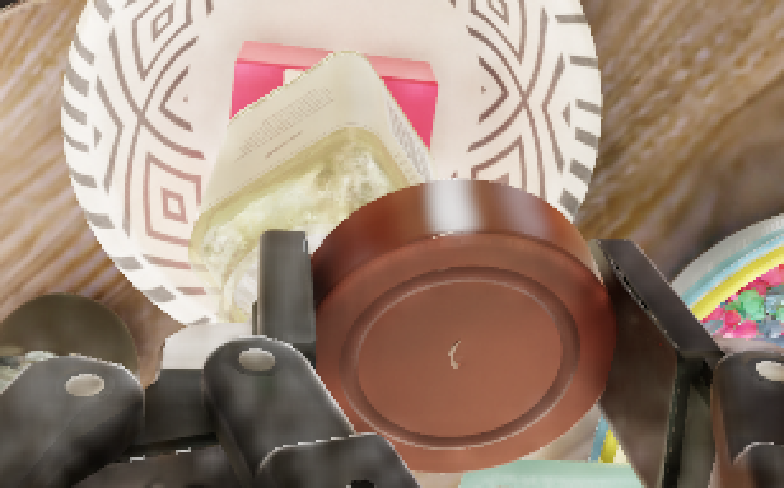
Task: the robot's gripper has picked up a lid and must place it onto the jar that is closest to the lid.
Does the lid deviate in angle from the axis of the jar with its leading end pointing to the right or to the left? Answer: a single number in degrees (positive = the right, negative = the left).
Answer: -2
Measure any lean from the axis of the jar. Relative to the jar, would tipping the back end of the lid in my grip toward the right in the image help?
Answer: No
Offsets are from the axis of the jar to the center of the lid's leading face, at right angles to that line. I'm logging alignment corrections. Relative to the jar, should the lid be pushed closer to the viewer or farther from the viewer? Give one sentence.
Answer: It should be pushed farther from the viewer.
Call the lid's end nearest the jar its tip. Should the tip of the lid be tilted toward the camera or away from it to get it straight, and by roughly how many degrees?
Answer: Away from the camera, 15°
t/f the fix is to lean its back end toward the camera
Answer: true
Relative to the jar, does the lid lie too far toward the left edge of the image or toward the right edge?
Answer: It lies too far toward the right edge.
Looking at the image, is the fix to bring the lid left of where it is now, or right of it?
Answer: The fix is to bring it left.
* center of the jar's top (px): x=329, y=328
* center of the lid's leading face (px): x=445, y=304
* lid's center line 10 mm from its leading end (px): x=456, y=350
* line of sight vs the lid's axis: 41°
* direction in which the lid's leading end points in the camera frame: [-0.01, -0.50, 0.87]
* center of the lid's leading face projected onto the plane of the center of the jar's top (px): x=433, y=253
